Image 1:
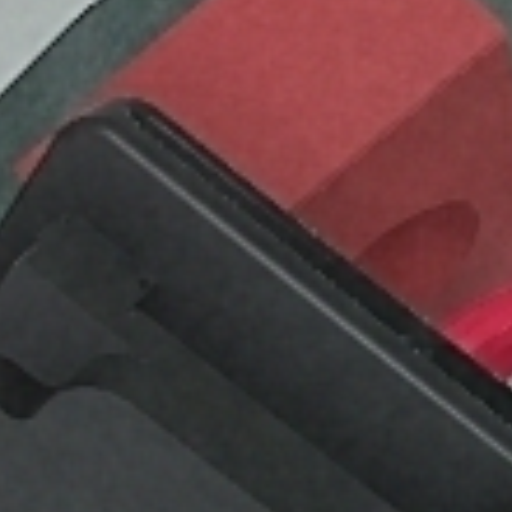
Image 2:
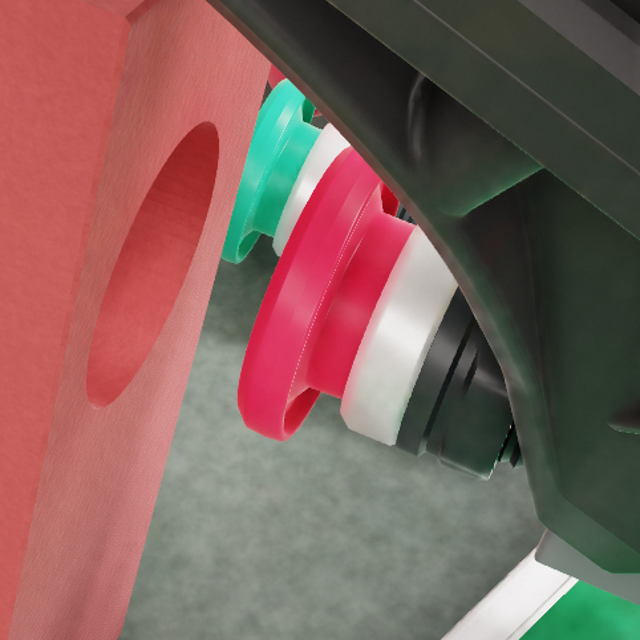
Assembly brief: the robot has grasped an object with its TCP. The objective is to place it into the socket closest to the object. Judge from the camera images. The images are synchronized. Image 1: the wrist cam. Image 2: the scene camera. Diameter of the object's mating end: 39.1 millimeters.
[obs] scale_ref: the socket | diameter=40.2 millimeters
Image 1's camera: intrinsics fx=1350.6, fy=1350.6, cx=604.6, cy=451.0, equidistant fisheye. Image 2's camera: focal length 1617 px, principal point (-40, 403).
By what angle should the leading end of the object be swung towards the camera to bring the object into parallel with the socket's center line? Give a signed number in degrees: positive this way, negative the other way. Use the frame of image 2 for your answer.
1
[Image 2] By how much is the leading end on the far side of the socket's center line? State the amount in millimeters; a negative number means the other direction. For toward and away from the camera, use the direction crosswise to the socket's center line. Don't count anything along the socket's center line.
-3.1
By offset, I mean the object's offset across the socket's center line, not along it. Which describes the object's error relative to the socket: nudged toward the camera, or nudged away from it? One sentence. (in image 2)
It's nudged toward the camera.
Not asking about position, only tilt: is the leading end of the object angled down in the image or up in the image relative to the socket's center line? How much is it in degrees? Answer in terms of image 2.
0 deg
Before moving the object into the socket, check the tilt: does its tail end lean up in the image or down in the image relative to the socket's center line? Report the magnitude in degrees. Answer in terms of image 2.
0 deg
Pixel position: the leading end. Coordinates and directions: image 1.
(443, 353)
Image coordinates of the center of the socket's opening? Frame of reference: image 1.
(386, 288)
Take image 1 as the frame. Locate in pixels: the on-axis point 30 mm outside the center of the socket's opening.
(500, 421)
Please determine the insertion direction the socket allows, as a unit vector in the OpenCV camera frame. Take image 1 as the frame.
[-0.65, -0.74, 0.15]
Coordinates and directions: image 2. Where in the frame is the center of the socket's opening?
(155, 267)
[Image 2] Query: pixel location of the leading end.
(285, 277)
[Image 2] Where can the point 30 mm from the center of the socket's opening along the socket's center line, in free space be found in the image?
(371, 352)
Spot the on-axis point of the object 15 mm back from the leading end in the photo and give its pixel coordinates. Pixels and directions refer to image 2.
(398, 321)
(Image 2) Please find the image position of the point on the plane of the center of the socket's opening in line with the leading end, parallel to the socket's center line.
(164, 230)
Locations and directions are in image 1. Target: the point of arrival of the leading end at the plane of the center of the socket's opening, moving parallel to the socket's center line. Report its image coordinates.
(379, 278)
